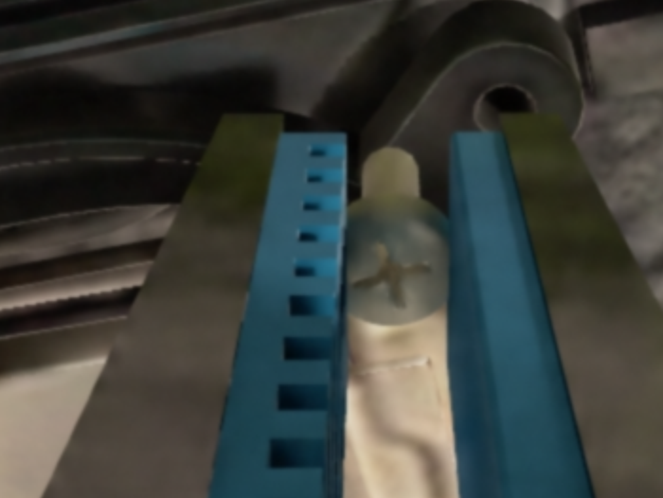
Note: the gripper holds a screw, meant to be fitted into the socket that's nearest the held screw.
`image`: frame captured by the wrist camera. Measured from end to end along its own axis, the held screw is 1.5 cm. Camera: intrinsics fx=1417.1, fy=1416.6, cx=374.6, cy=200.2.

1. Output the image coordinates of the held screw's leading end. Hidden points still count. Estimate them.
(390, 170)

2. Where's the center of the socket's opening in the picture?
(505, 111)

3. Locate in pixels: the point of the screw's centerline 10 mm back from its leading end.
(390, 235)

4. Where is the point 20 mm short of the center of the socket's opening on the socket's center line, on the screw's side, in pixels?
(528, 272)

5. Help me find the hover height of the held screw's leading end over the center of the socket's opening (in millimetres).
8

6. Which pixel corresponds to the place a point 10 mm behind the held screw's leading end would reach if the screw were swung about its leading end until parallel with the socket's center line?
(391, 255)

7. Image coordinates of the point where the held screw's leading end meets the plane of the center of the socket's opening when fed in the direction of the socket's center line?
(389, 113)

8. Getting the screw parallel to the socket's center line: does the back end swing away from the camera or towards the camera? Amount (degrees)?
8 degrees away

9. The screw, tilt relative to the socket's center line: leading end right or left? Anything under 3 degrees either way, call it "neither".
neither

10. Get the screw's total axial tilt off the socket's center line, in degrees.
8
